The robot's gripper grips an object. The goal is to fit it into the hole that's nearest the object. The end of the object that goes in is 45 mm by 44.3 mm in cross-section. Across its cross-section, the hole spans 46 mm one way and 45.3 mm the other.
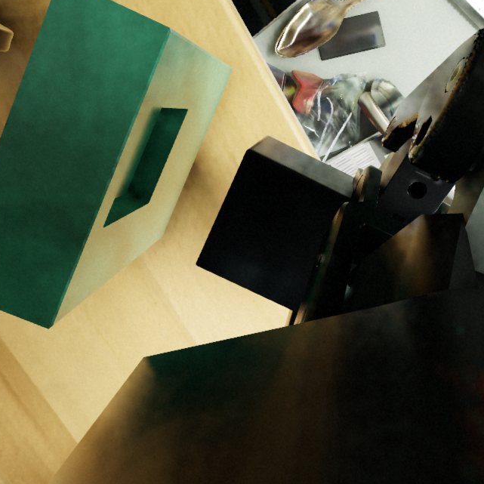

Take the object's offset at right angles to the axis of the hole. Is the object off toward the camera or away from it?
toward

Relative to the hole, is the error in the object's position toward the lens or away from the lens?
Toward the lens

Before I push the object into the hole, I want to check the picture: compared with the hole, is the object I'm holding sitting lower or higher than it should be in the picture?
higher

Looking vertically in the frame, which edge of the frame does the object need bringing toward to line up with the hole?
The bottom edge
